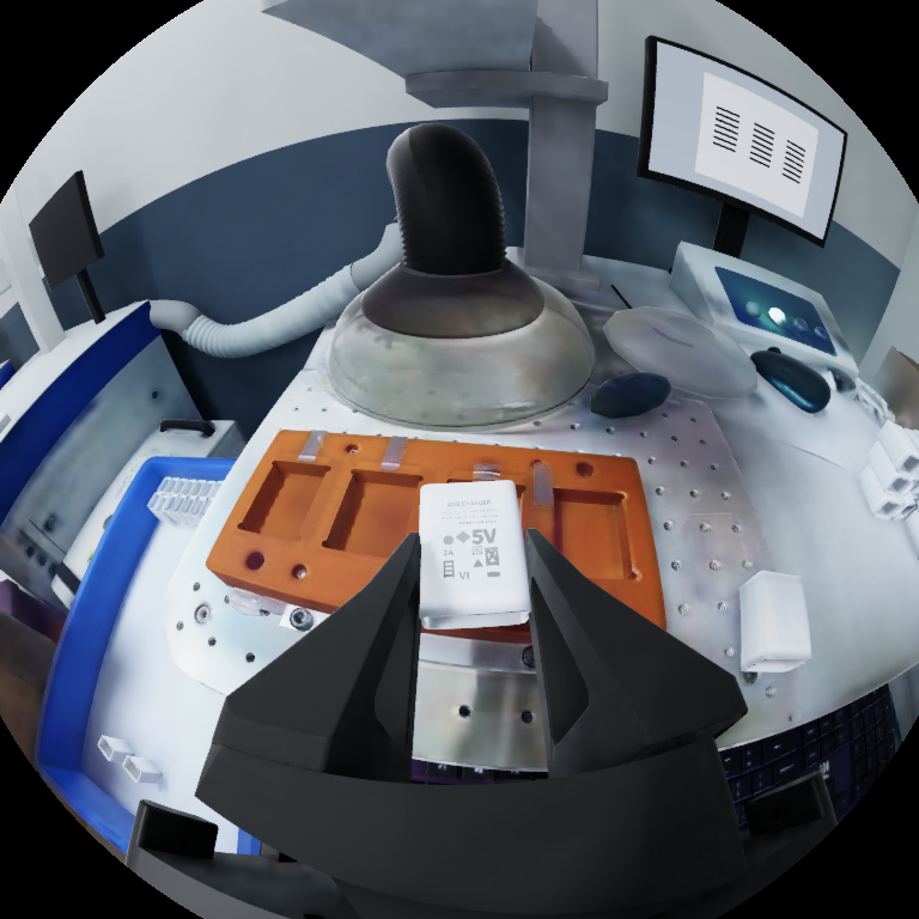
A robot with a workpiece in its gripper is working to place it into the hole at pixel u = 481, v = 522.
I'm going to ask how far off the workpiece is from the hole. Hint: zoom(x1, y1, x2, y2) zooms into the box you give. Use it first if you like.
zoom(230, 370, 600, 740)
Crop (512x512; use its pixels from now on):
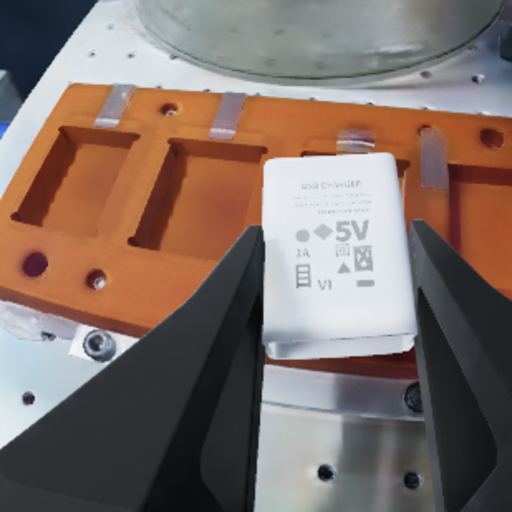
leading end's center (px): (334, 272)
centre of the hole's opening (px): (349, 211)
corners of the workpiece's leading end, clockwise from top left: (272, 199), (386, 193), (405, 351), (273, 359)
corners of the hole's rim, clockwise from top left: (301, 149), (410, 159), (405, 283), (276, 270)
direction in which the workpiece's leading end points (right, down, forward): [0.02, 0.59, 0.81]

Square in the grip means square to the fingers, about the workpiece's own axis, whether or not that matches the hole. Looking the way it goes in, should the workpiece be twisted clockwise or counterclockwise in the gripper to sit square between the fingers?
It should be twisted clockwise in the gripper.

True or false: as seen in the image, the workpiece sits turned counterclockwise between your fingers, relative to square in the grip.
True

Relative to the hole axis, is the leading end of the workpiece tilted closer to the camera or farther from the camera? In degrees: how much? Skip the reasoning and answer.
farther, 7°

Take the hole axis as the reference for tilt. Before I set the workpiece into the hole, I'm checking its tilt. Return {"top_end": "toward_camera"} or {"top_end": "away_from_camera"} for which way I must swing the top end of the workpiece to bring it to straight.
{"top_end": "away_from_camera"}

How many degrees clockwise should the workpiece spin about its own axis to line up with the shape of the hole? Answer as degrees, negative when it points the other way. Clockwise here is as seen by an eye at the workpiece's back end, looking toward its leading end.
+10

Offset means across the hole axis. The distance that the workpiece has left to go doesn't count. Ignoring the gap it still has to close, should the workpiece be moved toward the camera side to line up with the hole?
No

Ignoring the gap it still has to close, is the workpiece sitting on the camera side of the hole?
Yes
